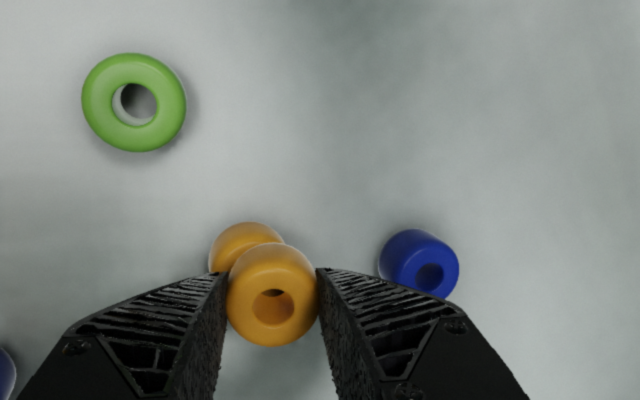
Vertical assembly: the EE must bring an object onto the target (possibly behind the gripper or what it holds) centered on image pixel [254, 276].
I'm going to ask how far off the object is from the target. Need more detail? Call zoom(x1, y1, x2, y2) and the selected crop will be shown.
zoom(170, 170, 350, 350)
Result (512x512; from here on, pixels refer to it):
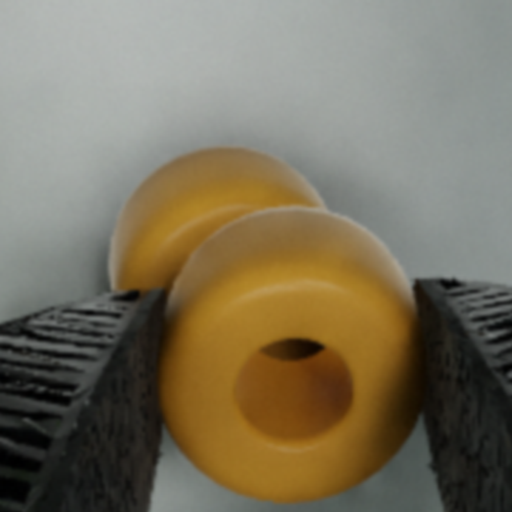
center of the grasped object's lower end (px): [291, 312]
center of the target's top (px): [239, 304]
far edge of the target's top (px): [273, 396]
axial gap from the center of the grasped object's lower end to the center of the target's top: 0.003 m
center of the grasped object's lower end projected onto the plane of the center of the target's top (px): [286, 300]
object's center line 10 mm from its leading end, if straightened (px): [307, 353]
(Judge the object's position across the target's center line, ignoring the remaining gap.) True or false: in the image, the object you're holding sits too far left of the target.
False
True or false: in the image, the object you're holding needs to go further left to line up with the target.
True
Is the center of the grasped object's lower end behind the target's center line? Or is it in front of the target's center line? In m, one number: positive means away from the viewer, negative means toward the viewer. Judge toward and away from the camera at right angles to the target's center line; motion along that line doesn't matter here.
0.002
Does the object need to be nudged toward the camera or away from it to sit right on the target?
Toward it
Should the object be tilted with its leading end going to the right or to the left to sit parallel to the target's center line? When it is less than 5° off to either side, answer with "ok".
left
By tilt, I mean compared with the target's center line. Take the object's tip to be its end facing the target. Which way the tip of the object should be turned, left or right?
It should be turned to the left.
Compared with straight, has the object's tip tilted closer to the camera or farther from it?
Farther from the camera.
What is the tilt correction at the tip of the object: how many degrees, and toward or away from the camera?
4.2° toward the camera
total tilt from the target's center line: 9.3°
